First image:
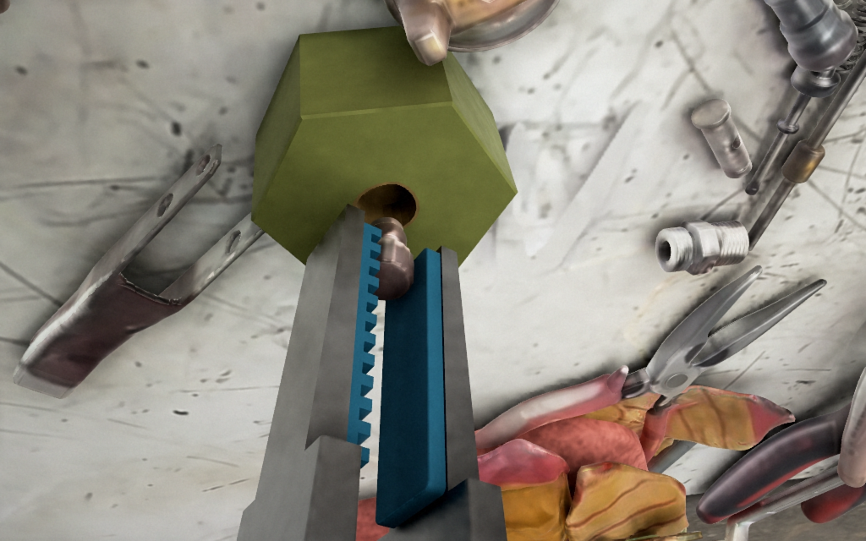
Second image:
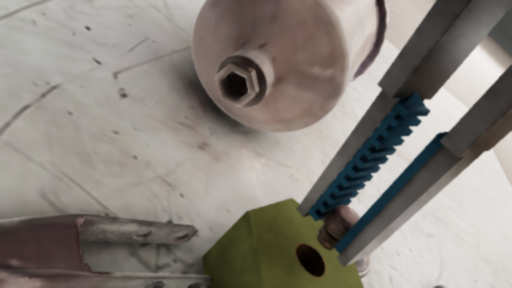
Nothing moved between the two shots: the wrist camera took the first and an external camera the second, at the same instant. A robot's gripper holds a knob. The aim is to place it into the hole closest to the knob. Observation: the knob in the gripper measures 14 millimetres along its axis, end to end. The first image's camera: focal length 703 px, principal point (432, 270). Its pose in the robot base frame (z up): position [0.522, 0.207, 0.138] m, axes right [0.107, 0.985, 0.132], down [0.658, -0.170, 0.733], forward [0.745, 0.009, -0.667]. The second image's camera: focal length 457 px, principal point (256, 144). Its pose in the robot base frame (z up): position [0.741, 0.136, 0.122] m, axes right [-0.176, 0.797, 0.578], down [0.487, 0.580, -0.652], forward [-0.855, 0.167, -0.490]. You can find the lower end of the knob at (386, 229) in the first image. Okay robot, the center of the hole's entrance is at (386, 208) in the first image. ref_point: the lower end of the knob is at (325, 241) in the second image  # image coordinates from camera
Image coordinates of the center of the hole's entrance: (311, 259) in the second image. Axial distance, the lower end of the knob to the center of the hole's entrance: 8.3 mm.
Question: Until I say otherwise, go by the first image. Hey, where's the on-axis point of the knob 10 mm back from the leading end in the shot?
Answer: (384, 266)
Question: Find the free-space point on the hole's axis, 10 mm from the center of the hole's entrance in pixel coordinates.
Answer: (391, 241)
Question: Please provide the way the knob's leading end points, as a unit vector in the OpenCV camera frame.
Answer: [-0.01, -0.74, 0.67]
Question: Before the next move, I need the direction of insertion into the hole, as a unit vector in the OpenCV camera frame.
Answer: [-0.13, -0.73, 0.67]
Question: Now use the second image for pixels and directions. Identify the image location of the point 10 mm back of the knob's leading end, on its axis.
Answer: (342, 223)
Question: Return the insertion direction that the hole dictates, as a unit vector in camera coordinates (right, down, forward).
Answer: [-0.58, 0.65, 0.49]
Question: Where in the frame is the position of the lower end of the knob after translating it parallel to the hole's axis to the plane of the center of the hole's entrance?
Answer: (310, 254)
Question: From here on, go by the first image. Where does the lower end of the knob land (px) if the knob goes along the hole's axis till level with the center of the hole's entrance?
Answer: (382, 201)
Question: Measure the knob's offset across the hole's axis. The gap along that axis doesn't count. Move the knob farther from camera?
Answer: Yes
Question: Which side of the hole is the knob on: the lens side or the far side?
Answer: the lens side
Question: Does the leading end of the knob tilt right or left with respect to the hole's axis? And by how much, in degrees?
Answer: 7 deg right
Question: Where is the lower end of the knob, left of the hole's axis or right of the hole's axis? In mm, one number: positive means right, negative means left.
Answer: -1
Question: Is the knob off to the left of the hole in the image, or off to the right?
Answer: It's off to the left.
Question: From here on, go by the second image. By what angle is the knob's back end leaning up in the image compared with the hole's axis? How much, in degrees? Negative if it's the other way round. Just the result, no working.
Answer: 6
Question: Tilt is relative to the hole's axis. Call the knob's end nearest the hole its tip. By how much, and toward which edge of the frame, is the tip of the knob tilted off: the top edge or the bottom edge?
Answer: 6° toward the bottom edge
